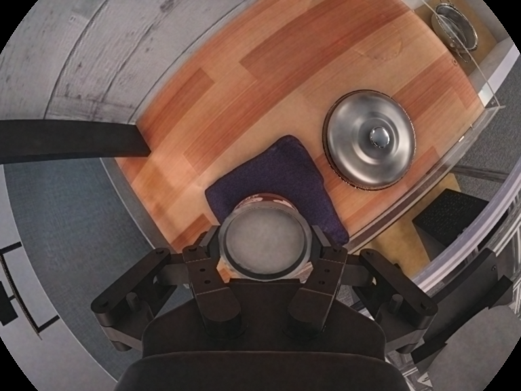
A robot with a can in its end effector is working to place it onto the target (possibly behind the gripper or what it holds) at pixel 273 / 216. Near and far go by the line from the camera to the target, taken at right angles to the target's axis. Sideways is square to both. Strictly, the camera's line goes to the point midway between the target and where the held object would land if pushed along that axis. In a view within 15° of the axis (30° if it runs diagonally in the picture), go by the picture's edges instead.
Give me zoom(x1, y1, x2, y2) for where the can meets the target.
zoom(190, 40, 500, 350)
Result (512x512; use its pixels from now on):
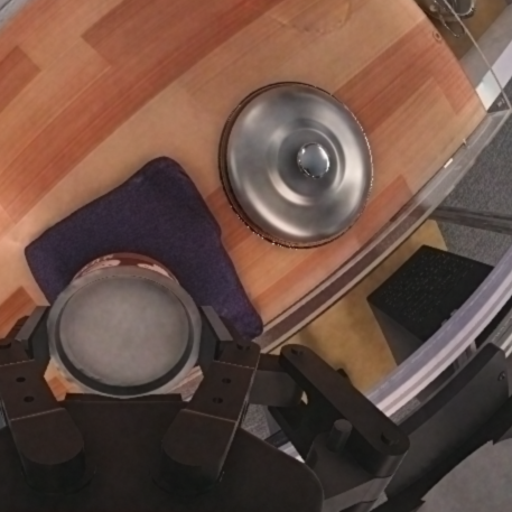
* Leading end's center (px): (124, 311)
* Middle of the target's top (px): (138, 290)
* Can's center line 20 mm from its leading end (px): (124, 329)
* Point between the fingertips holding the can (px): (124, 327)
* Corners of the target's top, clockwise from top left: (14, 241), (176, 148), (267, 338), (106, 401)
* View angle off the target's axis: 19°
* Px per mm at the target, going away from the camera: 1.8
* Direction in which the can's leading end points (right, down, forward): [0.03, -0.27, 0.96]
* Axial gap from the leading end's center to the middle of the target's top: 9.9 mm
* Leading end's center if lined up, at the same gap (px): (135, 296)
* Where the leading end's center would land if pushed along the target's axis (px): (128, 304)

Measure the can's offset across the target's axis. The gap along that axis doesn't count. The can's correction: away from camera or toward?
Toward the camera.

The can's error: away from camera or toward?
Away from the camera.

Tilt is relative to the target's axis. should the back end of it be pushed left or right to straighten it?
left
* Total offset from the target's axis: 9.7 mm
